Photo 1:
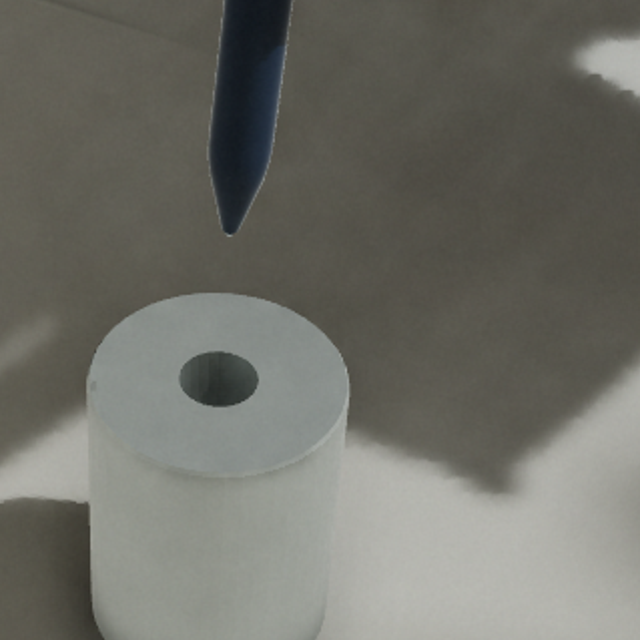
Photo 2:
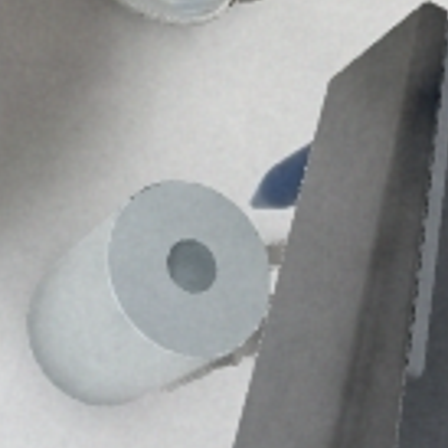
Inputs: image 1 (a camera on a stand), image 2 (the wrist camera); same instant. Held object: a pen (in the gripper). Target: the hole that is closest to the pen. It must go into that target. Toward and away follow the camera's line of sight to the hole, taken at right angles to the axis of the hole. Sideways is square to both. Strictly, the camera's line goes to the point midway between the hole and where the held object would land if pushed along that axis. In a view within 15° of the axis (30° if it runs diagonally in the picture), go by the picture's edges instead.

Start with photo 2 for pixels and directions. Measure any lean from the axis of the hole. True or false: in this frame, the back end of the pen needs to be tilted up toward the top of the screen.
True

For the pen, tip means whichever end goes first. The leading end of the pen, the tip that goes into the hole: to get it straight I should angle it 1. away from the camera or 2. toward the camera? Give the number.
2

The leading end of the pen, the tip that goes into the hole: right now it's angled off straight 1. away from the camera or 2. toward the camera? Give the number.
1

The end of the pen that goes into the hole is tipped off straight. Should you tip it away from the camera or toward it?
toward

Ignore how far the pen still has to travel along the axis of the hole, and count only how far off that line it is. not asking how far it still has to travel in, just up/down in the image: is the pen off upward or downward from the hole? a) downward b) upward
b

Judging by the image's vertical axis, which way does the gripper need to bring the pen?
Down
